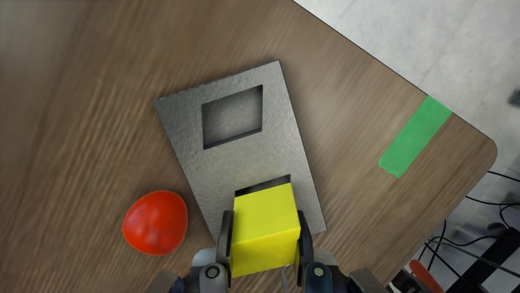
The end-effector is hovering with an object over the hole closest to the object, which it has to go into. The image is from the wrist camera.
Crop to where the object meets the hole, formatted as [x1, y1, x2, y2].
[190, 140, 340, 290]
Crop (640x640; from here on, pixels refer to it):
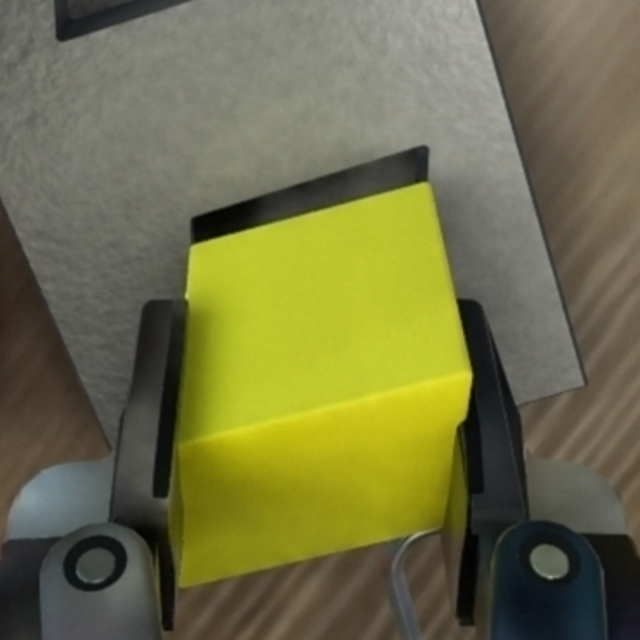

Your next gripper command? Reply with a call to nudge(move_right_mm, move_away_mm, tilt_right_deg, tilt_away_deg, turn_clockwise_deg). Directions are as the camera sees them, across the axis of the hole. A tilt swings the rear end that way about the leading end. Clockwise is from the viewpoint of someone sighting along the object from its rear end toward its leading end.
nudge(0.5, -0.3, 2, -11, 0)

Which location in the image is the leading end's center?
(306, 281)

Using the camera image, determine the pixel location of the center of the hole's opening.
(307, 263)

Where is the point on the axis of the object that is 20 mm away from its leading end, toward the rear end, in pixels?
(310, 373)

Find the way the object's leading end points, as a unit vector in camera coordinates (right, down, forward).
[-0.03, -0.47, 0.88]

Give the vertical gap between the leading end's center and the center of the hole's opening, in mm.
5.2

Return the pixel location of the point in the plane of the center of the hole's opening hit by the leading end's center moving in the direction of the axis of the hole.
(304, 265)

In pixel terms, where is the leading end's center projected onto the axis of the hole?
(309, 279)

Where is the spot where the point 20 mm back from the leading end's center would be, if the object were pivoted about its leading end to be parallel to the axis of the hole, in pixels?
(312, 351)
